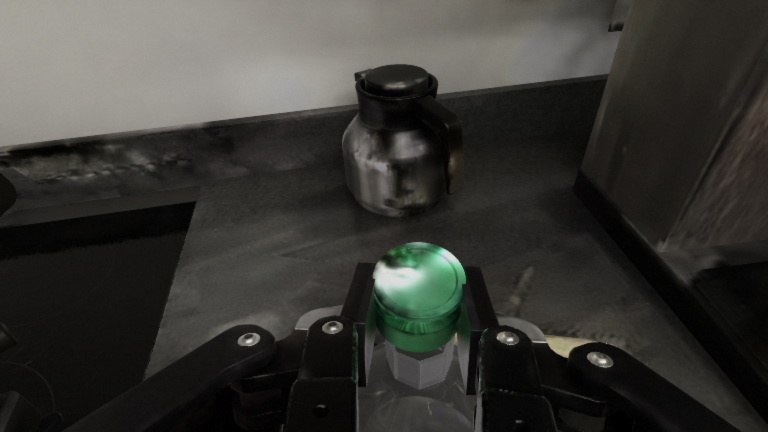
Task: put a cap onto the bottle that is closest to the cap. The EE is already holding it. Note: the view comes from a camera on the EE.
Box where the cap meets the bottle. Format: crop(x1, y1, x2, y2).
crop(320, 260, 480, 420)
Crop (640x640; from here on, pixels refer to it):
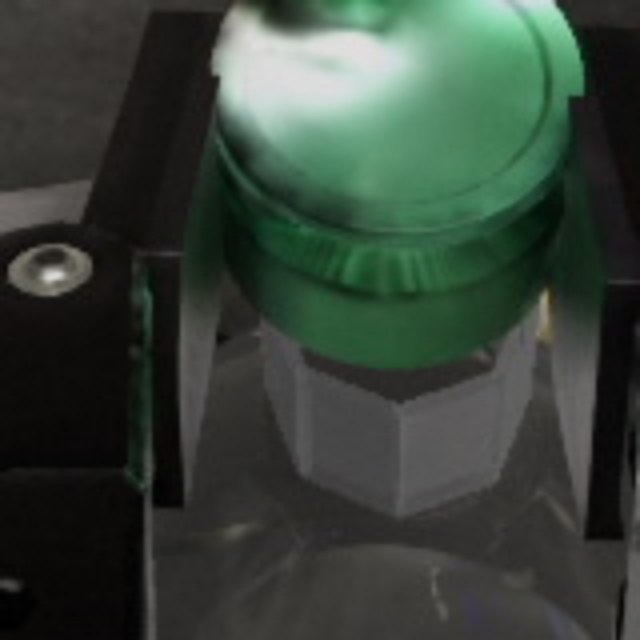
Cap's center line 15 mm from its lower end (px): (391, 104)
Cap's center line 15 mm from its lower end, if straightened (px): (389, 88)
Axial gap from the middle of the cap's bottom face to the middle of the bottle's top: 9.6 mm
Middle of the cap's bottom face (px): (388, 205)

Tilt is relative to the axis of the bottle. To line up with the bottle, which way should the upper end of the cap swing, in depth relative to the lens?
Away from the lens

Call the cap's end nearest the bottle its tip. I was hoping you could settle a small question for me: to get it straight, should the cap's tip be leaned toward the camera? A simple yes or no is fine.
Yes
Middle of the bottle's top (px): (398, 291)

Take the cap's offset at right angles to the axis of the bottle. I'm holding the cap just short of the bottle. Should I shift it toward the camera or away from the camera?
I should shift it toward the camera.

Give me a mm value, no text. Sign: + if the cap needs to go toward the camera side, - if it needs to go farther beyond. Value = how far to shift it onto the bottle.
2.0
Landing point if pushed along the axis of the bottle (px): (387, 272)
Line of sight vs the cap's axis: 32°
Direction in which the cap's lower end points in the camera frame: [0.04, 0.71, 0.71]
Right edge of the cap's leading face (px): (566, 212)
